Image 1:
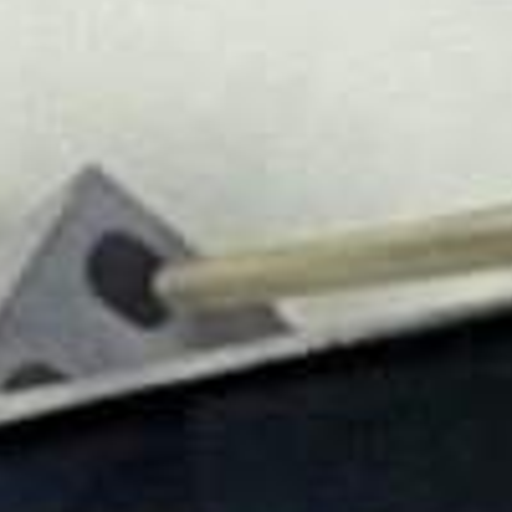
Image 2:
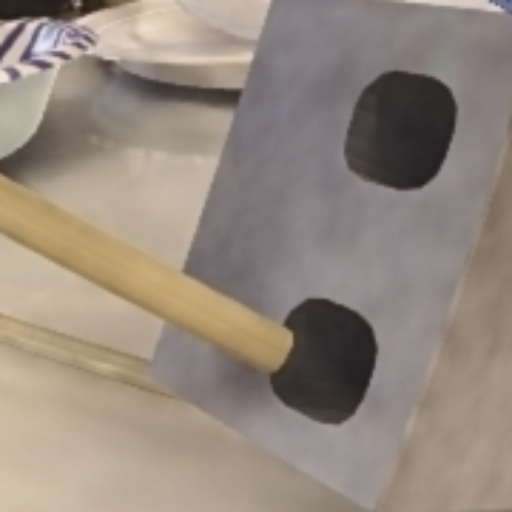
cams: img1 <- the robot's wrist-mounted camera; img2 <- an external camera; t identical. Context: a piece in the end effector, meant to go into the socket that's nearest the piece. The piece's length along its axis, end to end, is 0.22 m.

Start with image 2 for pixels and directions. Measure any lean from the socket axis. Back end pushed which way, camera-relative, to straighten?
Toward the camera.
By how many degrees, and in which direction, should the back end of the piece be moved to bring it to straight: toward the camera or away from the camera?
13°, toward the camera
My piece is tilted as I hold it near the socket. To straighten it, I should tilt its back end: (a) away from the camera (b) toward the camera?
b
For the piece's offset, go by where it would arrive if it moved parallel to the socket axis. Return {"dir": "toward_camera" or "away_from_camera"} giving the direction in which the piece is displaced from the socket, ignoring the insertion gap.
{"dir": "away_from_camera"}
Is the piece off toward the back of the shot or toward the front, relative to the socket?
Toward the back
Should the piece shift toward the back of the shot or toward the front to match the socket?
Toward the front
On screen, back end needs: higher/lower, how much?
Lower, 15°
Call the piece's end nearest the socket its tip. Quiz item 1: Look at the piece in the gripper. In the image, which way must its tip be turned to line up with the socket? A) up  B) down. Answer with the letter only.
A
